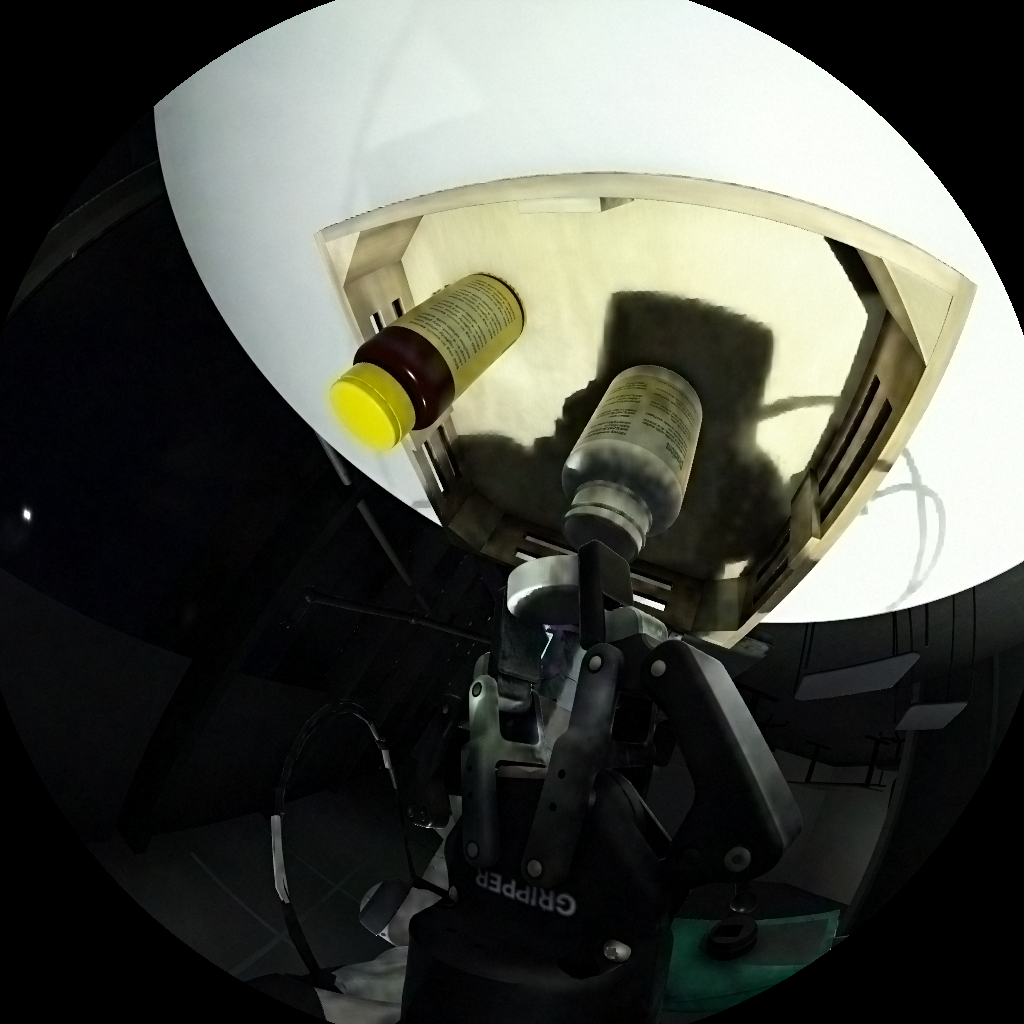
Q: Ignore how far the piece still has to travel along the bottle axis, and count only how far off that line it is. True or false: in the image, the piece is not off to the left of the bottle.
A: False
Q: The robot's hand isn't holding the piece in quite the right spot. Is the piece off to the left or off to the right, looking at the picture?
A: It's off to the left.
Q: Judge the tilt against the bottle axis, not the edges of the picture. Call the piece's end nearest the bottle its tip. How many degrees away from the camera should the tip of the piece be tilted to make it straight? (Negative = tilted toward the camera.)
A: -5°
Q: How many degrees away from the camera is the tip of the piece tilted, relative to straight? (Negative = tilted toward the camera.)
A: 5°
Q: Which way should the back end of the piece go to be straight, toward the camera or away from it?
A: Away from the camera, by 5°.
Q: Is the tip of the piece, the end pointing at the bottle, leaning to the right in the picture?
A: No
